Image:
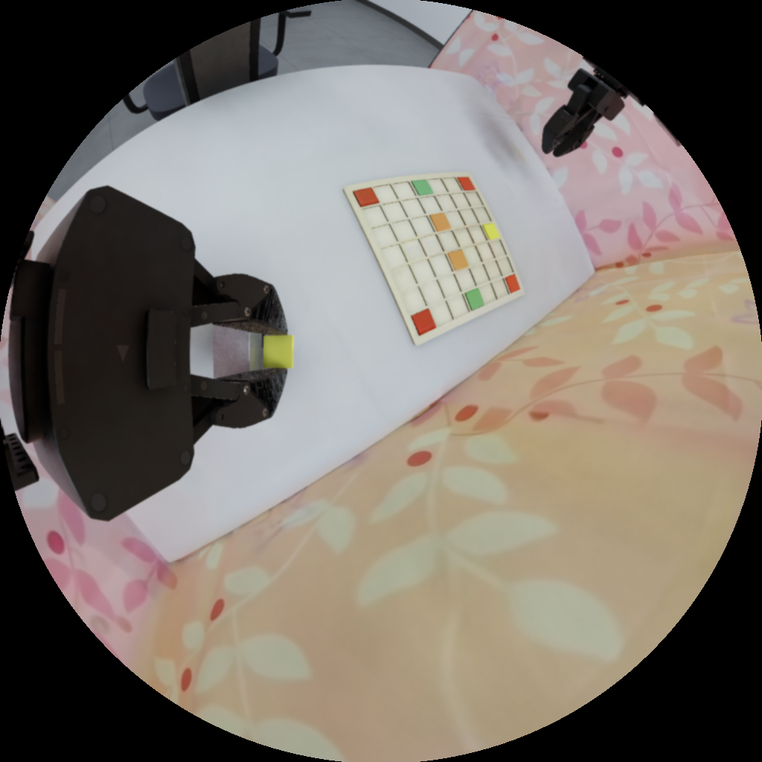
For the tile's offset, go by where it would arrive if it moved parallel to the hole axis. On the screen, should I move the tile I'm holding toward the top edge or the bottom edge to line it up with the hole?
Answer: top
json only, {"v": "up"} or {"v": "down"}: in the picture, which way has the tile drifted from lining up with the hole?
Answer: {"v": "down"}
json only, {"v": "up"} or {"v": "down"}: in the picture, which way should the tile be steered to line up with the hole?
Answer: {"v": "up"}
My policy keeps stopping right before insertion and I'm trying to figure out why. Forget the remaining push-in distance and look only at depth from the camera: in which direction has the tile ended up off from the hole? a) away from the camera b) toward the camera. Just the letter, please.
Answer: b
